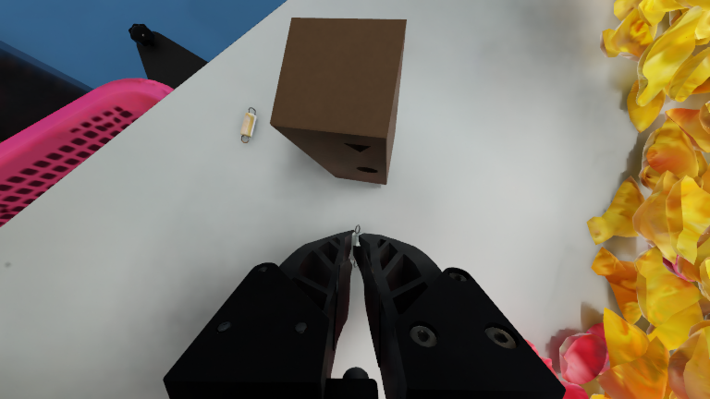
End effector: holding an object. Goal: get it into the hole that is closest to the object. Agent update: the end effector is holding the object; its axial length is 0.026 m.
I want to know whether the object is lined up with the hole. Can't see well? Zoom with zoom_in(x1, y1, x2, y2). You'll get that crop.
zoom_in(300, 140, 450, 290)
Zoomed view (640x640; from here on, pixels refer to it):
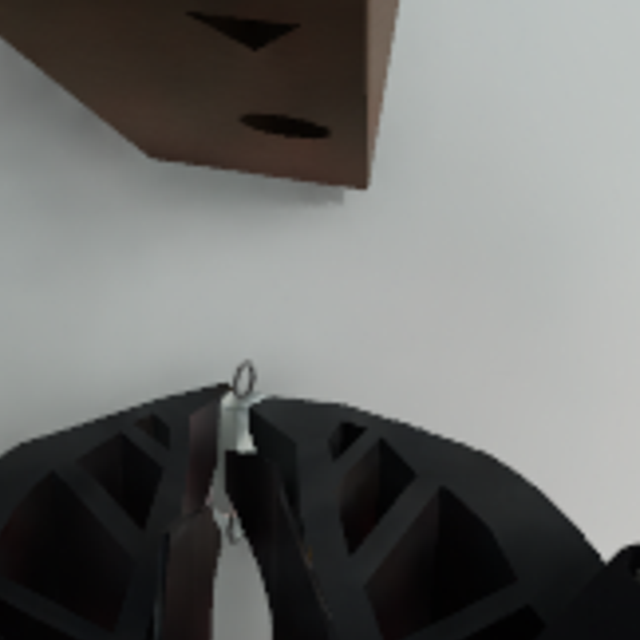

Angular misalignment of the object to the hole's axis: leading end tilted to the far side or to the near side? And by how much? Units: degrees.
Near side, 13.2°

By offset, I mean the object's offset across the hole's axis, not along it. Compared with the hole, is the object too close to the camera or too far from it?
Too far

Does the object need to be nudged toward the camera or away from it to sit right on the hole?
Toward it

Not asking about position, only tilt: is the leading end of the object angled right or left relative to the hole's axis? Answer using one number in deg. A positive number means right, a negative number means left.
-7.1

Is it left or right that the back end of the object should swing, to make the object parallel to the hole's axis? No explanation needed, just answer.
Left
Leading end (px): (245, 359)
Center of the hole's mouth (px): (284, 126)
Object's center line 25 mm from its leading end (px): (237, 534)
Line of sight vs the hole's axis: 77.7°
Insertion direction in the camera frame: [0.17, -0.98, 0.06]
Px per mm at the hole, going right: 7.9

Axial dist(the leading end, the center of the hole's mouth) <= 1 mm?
No
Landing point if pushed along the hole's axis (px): (283, 138)
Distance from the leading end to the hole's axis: 7.4 mm
